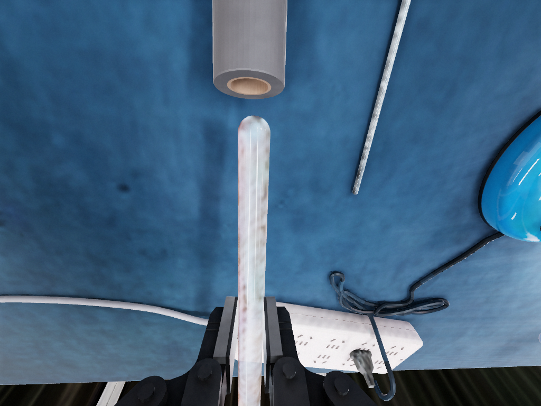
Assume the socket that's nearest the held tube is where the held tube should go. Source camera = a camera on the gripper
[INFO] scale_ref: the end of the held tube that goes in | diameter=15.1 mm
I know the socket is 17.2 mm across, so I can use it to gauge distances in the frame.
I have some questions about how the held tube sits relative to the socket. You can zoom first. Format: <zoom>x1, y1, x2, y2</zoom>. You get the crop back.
<zoom>150, 50, 340, 240</zoom>
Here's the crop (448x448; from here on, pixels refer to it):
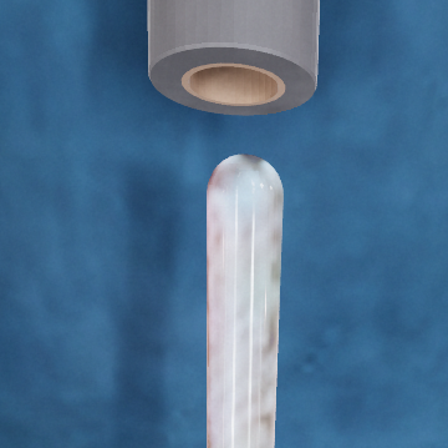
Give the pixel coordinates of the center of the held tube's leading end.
(246, 154)
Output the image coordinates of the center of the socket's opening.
(233, 86)
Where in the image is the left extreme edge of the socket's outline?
(188, 83)
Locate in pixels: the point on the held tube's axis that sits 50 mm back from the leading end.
(241, 397)
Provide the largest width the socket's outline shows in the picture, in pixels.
90 px
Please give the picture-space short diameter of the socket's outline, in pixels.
36 px
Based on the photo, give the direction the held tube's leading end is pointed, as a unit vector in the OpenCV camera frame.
[0.04, -0.96, -0.26]
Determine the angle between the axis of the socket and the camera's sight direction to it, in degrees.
69°
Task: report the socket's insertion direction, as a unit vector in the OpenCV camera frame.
[0.03, -0.99, -0.12]
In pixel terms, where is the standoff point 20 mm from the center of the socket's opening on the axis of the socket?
(232, 194)
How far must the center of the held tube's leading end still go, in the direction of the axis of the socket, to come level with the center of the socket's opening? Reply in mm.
12.3 mm
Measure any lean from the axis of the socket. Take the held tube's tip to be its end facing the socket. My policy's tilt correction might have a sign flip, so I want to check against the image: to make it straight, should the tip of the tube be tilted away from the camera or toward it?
The tip should be tilted away from the camera.
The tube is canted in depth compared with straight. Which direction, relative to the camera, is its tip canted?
Toward the camera
